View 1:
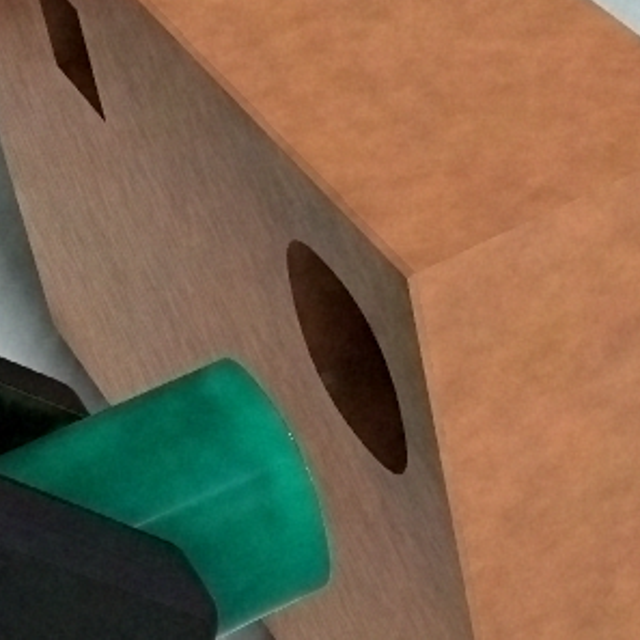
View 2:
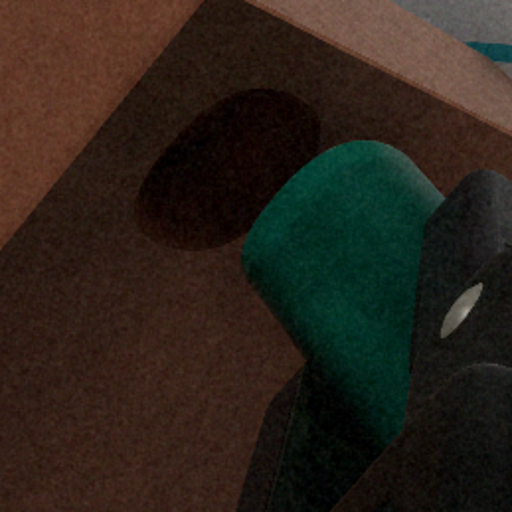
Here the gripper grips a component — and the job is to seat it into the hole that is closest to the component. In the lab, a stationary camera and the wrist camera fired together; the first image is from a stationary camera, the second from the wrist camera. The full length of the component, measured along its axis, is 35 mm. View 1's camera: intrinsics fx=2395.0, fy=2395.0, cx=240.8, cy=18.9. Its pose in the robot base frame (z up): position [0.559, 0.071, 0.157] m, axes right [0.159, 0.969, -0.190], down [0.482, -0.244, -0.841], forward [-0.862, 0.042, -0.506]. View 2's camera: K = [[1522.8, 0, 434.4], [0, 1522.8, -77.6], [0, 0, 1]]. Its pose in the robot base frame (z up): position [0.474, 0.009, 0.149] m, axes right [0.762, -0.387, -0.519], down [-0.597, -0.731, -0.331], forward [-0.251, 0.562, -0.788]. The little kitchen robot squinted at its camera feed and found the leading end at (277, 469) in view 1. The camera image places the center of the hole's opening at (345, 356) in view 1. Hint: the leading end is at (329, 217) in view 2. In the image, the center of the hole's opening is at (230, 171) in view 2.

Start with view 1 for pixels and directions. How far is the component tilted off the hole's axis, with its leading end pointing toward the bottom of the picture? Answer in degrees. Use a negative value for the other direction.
1

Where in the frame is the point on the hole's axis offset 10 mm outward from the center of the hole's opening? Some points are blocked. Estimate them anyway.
(234, 408)

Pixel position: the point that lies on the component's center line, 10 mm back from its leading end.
(163, 521)

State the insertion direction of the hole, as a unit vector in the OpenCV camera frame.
[0.89, -0.37, 0.28]

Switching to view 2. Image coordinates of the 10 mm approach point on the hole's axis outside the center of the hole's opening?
(285, 241)

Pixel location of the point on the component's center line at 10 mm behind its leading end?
(387, 289)

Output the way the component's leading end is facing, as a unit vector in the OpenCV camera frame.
[-0.57, -0.53, 0.63]

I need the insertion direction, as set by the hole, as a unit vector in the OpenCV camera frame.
[-0.58, -0.54, 0.61]

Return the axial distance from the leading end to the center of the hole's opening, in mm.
8.7 mm

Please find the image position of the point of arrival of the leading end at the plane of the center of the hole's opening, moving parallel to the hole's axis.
(281, 159)

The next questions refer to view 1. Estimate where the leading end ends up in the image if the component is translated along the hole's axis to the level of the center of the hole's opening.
(372, 424)
